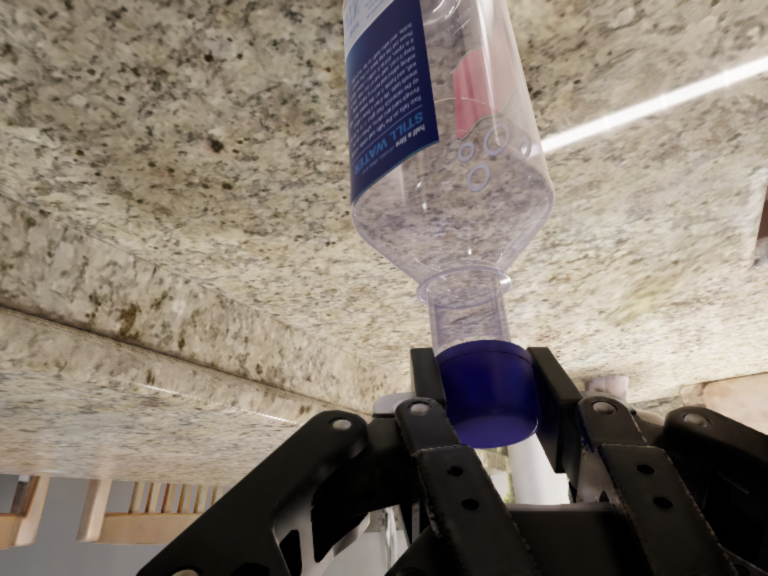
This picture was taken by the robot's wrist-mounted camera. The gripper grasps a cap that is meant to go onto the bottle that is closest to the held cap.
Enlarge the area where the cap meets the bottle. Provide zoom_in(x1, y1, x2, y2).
zoom_in(360, 280, 550, 470)
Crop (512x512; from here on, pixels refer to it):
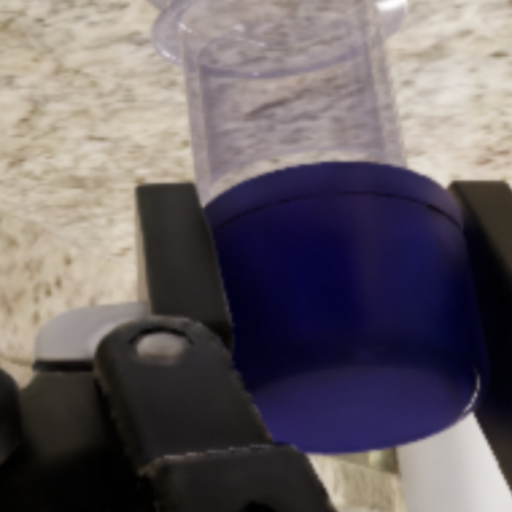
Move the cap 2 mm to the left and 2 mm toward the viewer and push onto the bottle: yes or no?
No. That move goes the wrong way. Swing the cap's back end 11.8° away from the viewer, pivoting on its leading end. Move the cap 2 mm to the left and 2 mm away from the viewer. Then guide it straight on.
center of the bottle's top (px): (301, 183)
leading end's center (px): (322, 229)
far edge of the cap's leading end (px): (330, 288)
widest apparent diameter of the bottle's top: 214 px
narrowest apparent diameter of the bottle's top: 66 px
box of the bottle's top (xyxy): [197, 145, 408, 216]
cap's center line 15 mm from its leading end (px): (339, 350)
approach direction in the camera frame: [-0.06, -0.90, 0.43]
